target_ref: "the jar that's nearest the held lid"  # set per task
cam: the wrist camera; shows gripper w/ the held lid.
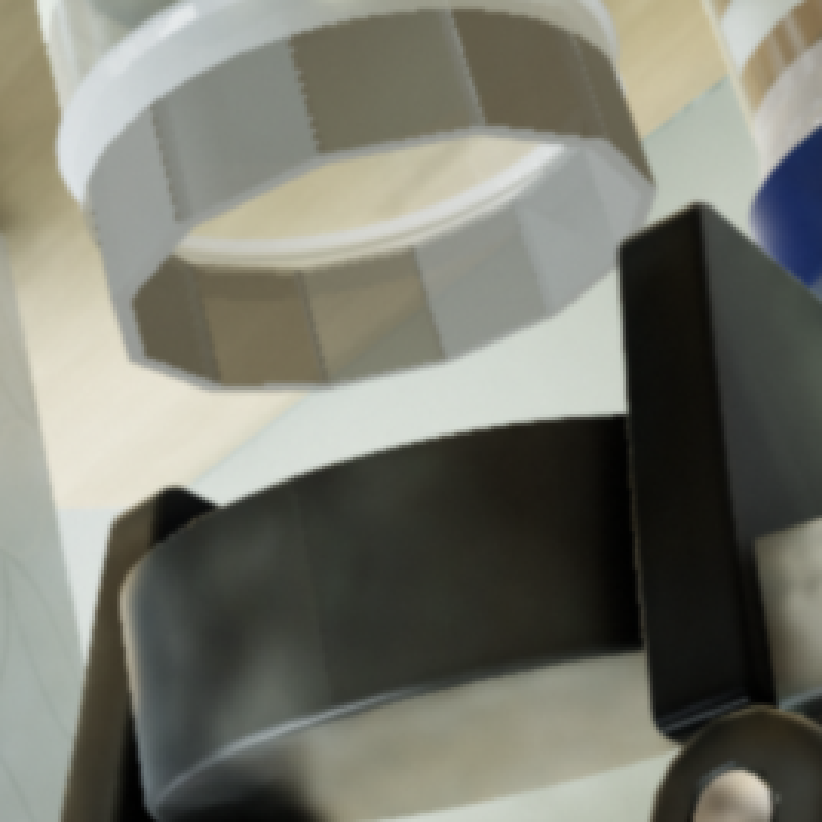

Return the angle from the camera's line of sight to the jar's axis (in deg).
66
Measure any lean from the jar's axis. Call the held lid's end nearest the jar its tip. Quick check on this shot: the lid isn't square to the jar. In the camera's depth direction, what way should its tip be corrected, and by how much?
Toward the camera, 2°
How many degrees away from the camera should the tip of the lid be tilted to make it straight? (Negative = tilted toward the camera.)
-2°
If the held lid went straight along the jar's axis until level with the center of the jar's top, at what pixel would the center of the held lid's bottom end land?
(389, 277)
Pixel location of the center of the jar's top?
(393, 276)
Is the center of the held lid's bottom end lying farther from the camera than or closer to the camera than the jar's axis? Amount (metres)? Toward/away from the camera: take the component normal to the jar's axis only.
0.0001 m farther
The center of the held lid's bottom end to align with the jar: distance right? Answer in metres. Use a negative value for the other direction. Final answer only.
0.0003
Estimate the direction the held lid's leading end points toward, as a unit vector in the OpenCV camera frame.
[-0.22, -0.89, 0.40]
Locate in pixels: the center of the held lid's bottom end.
(464, 547)
